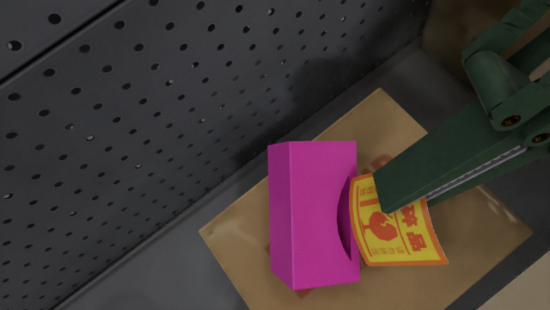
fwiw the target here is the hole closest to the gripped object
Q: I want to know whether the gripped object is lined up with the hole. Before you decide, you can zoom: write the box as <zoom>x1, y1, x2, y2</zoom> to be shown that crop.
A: <zoom>310, 120, 460, 270</zoom>
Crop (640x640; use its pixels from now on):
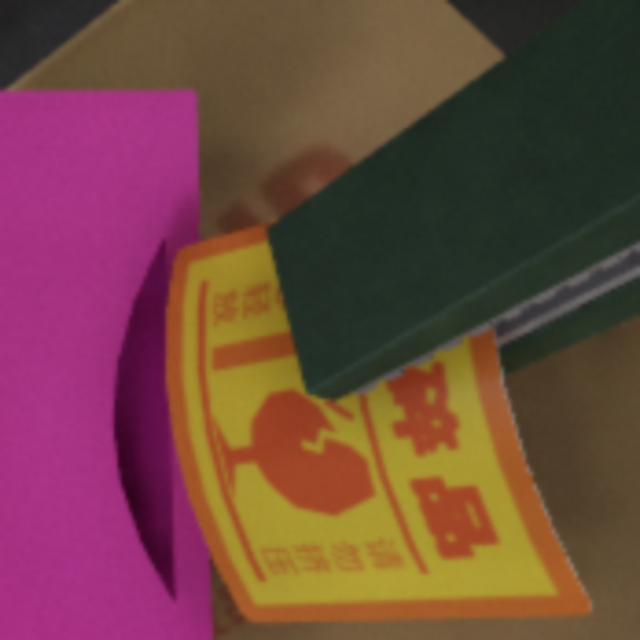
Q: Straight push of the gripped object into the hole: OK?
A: No. Swing the gripped object's rear end 17° down in the image and 12° toward the camera, pivoting on its leading end. Then guide it straight in.
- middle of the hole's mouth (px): (141, 421)
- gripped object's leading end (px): (192, 434)
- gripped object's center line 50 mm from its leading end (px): (507, 385)
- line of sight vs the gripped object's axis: 45°
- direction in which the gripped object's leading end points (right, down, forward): [-0.54, 0.25, 0.80]
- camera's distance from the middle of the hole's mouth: 24.5 cm
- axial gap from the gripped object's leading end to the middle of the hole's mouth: 15.7 mm
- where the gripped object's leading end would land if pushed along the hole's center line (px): (138, 419)
